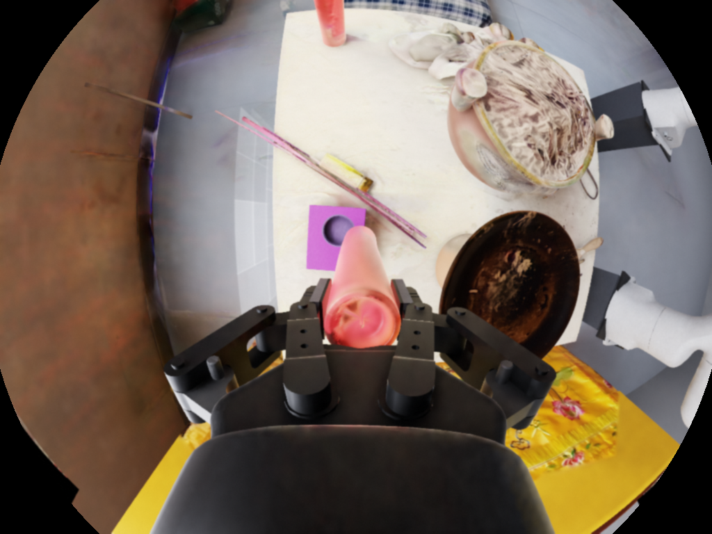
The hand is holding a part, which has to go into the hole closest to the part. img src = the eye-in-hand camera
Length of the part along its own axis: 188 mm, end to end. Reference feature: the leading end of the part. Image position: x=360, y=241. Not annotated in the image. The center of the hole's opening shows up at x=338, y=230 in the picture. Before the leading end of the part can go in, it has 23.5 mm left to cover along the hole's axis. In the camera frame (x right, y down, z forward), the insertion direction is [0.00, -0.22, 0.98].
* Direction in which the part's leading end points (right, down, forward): [0.00, -0.30, 0.95]

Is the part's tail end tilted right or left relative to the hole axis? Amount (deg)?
0 degrees

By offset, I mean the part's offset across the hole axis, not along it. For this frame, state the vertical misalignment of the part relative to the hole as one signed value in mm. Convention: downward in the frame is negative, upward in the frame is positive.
-10.1 mm

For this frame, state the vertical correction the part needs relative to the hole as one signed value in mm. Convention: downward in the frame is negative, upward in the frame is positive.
+10.1 mm
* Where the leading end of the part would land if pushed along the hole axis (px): x=359, y=238

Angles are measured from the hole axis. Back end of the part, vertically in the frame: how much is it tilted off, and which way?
5°, down

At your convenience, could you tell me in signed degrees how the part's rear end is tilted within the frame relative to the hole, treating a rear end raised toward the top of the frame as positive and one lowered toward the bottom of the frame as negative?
-5°
